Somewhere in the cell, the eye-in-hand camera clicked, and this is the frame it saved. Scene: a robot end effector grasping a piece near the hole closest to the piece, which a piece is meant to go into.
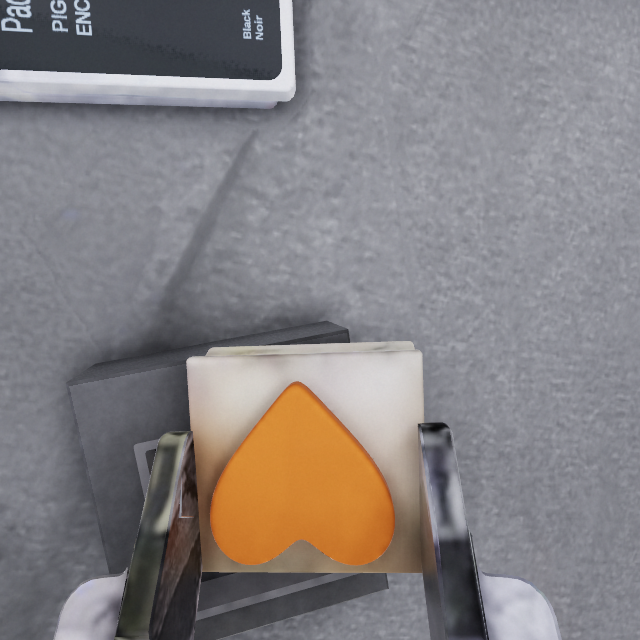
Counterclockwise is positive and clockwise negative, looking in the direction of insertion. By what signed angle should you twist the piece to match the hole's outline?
+7°
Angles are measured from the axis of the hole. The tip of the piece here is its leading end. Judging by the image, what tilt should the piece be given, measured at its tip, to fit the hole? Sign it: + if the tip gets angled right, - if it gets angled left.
-15°
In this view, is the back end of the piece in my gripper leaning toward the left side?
Yes
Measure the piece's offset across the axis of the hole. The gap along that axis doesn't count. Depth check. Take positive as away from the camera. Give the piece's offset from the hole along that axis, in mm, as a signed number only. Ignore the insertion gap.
-22.8
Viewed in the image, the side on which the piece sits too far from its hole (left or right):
Right
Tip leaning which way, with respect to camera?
Away from the camera.
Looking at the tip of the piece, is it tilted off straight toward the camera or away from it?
Away
